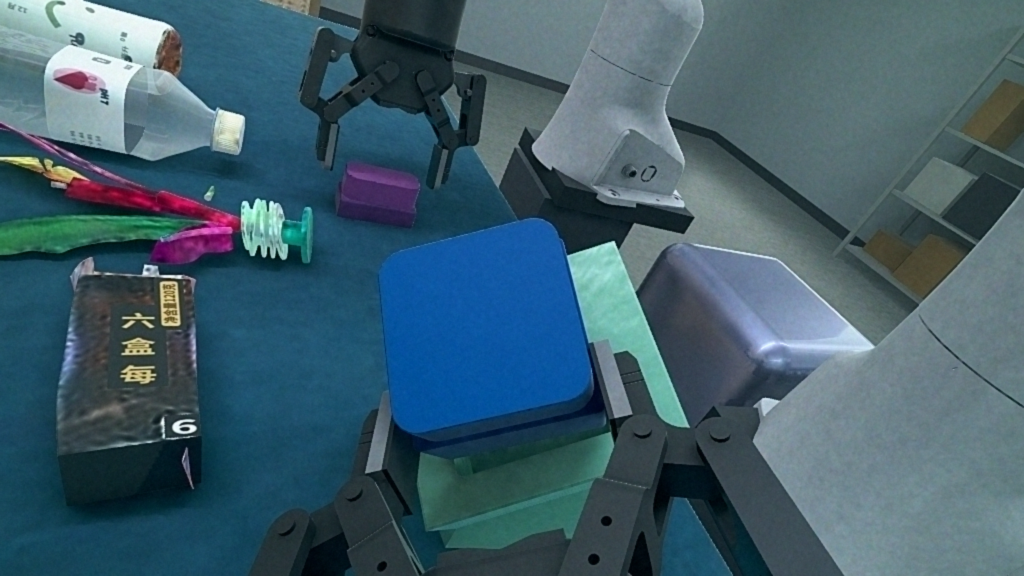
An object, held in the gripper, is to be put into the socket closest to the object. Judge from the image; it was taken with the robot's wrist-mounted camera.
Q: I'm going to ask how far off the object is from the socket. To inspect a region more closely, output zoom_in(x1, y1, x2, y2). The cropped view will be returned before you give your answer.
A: zoom_in(370, 206, 740, 576)
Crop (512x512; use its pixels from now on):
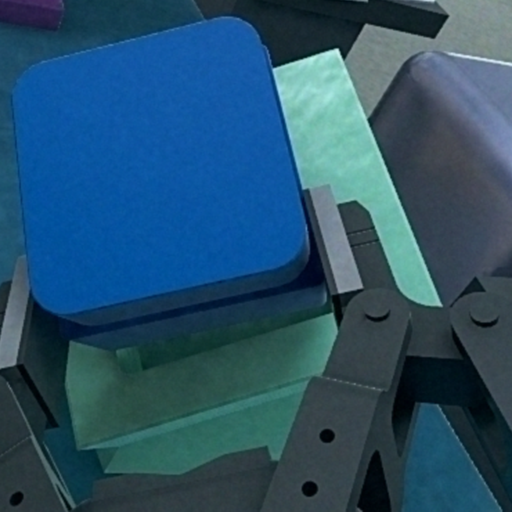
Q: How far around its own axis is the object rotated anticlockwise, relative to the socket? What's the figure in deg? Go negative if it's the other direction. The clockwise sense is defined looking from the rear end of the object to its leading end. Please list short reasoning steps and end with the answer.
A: Across its leading end, its midline runs from (90, 242) to (300, 194)
Matched to the socket, that would run from (91, 251) to (298, 185)
So it's rolled about 5° clockwise
So: -5
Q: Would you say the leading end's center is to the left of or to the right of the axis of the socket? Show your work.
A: Leading end at (194, 218), socket at (201, 233)
Gap along the axis ≈ 6.5 mm
Pushed straight in, it lands at (197, 224)
Its miss has a component of 4.1 px to the left
Scale that way ≈ 3.22 px/mm
Offset = 4.1 / 3.22 = 1.3 mm
So: left
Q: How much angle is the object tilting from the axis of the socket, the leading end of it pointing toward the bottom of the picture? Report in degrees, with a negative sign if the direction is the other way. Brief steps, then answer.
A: Leading end at (194, 218)
50 mm back along its center line: (158, 170)
If it were straight, that would be at (161, 166)
The difference has a component of 3.7 px toward the bottom of the picture
At about 3.96 px/mm, that's 3.7 / 3.96 = 0.9 mm
Its rear end leans asin(0.9 / 50) = 1° that way, so its leading end points toward the top of the picture
So: -1
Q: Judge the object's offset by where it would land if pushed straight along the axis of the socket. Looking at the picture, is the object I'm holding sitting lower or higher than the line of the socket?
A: higher
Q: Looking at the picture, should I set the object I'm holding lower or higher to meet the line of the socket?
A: lower
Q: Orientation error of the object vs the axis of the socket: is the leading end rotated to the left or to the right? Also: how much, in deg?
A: 1° right
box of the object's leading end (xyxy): [77, 96, 328, 352]
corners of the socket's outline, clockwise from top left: (76, 167), (273, 105), (344, 309), (121, 377)
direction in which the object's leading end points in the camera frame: [0.17, 0.36, 0.92]
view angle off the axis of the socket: 16°
